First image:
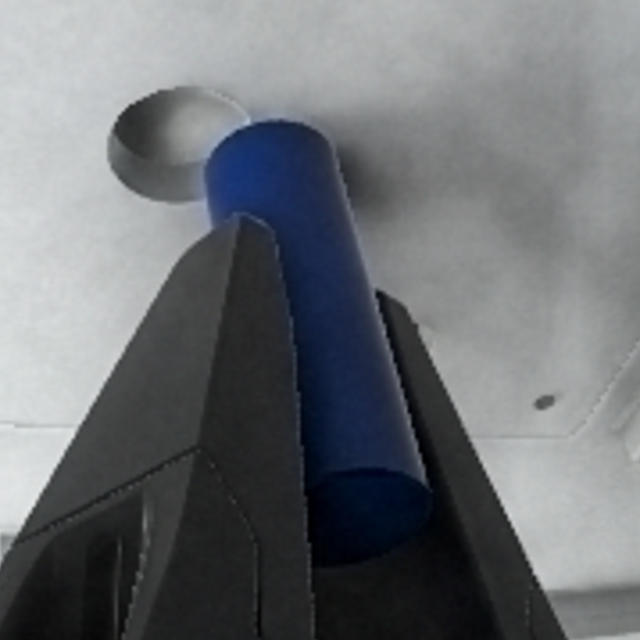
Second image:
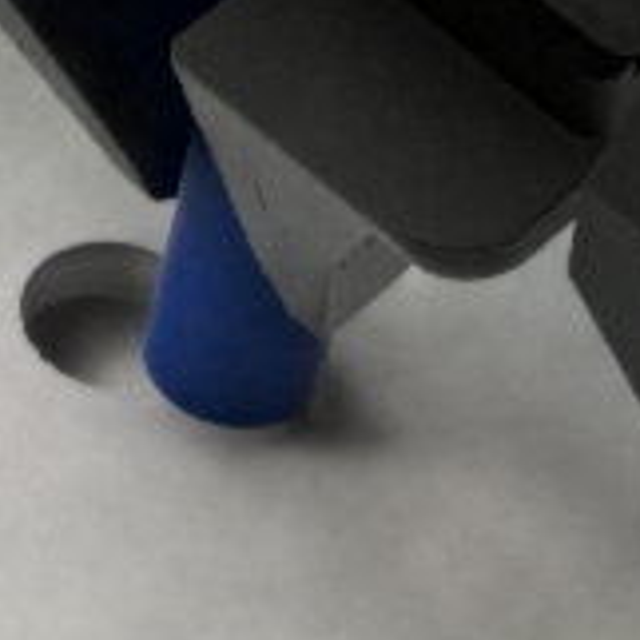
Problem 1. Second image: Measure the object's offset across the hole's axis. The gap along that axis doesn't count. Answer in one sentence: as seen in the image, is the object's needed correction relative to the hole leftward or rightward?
Its needed correction is leftward.

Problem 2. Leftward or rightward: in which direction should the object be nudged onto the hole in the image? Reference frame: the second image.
Leftward

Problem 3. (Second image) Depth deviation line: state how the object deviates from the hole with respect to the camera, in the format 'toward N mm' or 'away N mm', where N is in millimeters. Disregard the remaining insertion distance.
toward 3 mm

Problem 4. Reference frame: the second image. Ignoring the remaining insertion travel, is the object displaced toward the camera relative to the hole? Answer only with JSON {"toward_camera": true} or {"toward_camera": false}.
{"toward_camera": true}

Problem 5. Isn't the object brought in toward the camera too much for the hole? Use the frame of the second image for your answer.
Yes
